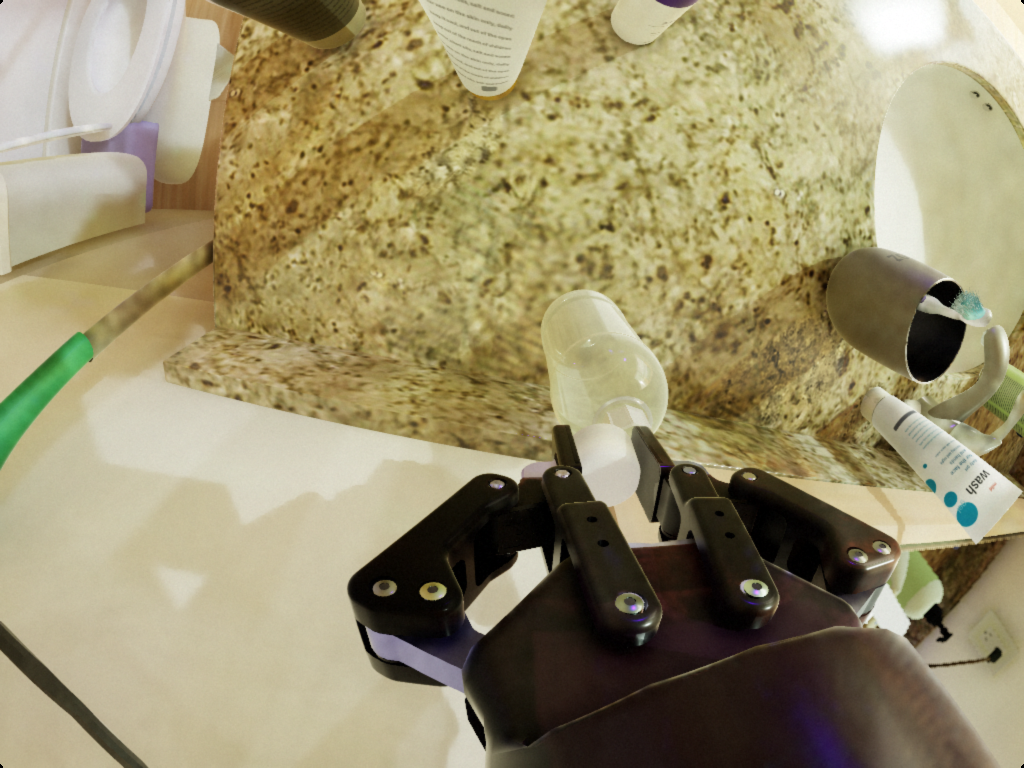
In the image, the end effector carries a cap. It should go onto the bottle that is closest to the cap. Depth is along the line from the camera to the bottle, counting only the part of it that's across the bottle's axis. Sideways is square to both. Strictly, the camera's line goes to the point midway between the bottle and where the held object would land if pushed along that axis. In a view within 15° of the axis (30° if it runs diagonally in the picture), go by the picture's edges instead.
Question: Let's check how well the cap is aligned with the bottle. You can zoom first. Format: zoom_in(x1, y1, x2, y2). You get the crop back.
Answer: zoom_in(510, 310, 730, 530)
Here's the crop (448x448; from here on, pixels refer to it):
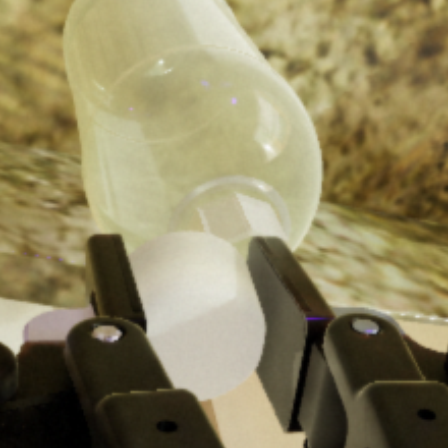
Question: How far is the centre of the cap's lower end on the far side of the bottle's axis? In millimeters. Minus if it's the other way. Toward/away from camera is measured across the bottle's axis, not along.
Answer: -5.7
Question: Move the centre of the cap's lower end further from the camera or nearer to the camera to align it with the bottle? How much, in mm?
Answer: 5.7 mm further
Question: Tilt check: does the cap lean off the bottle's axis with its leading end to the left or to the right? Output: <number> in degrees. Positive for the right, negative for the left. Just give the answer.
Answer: +1
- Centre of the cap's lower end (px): [180, 291]
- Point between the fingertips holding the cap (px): [181, 279]
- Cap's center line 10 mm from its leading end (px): [188, 321]
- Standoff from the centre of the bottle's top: 4.4 mm
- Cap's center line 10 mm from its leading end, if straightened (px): [189, 321]
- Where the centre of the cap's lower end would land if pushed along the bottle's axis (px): [177, 278]
